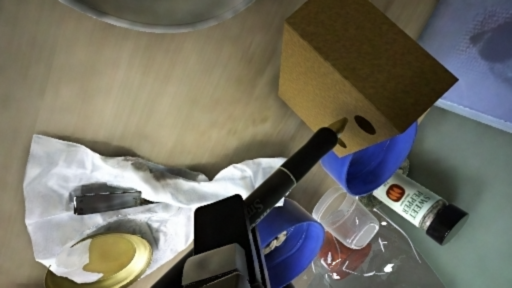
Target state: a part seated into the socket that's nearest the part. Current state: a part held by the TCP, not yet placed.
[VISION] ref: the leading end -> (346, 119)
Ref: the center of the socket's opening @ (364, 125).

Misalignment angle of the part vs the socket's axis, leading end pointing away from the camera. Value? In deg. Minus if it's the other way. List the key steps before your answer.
If it were straight, the part would be seen about 69° from end-on
It's seen about 53° from end-on
Its tail end leans 69 - 53 = 16° nearer to the camera, so its leading end points further from the camera
Answer: 16
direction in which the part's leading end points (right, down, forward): [0.72, -0.61, 0.34]
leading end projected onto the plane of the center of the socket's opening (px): (353, 112)
